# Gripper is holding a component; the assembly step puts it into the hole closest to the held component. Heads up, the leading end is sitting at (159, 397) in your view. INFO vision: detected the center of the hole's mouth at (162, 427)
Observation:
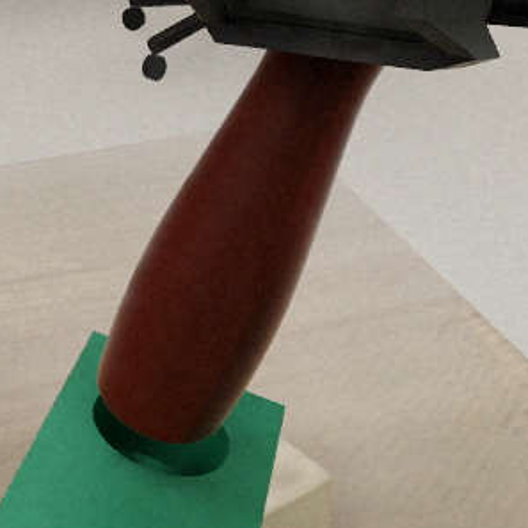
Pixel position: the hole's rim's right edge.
(229, 454)
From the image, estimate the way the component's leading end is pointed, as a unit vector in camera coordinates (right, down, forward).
[-0.33, 0.65, 0.68]
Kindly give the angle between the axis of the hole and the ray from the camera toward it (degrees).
55°
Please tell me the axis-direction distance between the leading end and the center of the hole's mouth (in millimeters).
6.7 mm
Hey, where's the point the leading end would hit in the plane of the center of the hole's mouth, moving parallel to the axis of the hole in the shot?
(144, 435)
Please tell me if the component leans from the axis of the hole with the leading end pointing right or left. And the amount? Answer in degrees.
Left, 4°
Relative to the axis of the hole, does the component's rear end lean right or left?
Right
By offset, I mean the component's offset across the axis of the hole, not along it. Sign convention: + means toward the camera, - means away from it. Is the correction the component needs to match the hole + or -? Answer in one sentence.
The correction is -.
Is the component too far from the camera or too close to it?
Too close to the camera, by 3.3 mm.
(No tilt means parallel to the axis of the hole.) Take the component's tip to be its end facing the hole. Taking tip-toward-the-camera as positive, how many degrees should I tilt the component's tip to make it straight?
6 degrees
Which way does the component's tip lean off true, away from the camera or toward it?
Away
